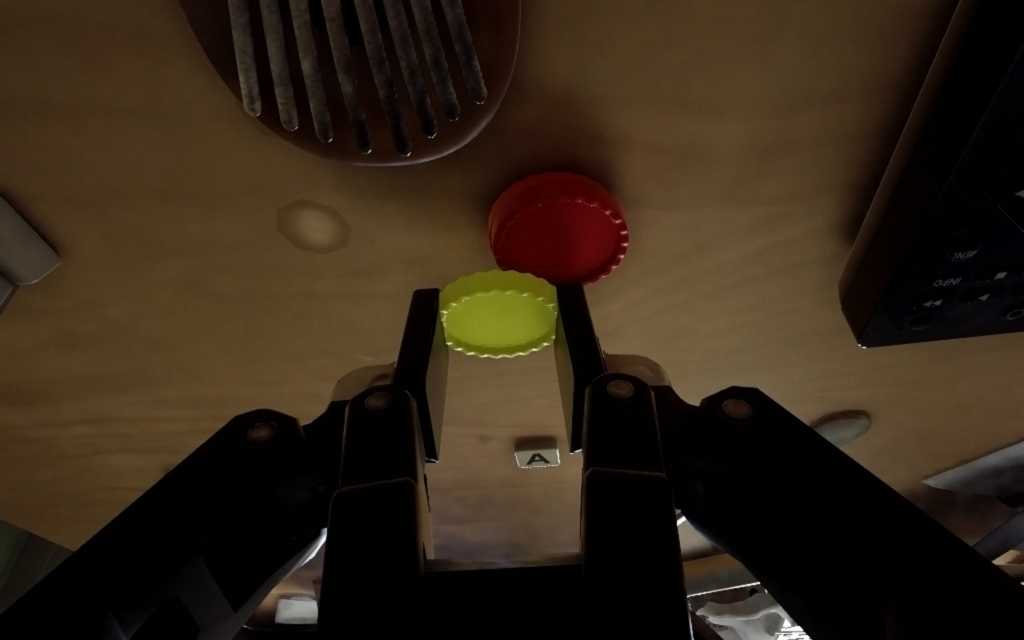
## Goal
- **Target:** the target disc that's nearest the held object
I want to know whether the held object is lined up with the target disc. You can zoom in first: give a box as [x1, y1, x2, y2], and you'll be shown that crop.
[200, 10, 670, 480]
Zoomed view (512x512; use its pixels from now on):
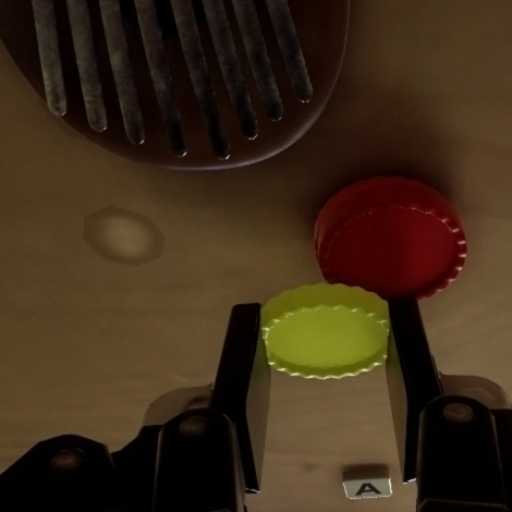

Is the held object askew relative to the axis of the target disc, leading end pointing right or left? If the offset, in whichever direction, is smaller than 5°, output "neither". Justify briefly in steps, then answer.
Leading end at [325, 323]
10 mm back along its center line: [327, 361]
If it were straight, that would be at [326, 359]
The difference has a component of 0.5 px right
At about 4.55 px/mm, that's 0.5 / 4.55 = 0.1 mm
Its rear end leans asin(0.1 / 10) = 1° that way, so its leading end points left
Final answer: neither

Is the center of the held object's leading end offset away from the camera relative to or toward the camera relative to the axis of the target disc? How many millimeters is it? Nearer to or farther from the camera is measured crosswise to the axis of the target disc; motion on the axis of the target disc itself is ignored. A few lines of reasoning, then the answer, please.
Leading end at [325, 323], target disc at [392, 259]
Gap along the axis ≈ 5.0 mm
Pushed straight on, it lands at [325, 306]
Its miss has a component of 43.0 px away from the camera
Scale that way ≈ 3.01 px/mm
Offset = 43.0 / 3.01 = 14.3 mm
Final answer: away, 14.3 mm

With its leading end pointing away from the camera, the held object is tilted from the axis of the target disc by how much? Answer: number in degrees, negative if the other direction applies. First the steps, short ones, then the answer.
If it were straight, the held object would be seen about 51° from end-on
It's seen about 57° from end-on
Its rear end leans 57 - 51 = 6° away from the camera, so its leading end points toward the camera
Final answer: -6
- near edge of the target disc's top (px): [393, 201]
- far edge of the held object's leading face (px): [330, 357]
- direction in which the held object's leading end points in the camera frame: [-0.04, -0.85, 0.52]
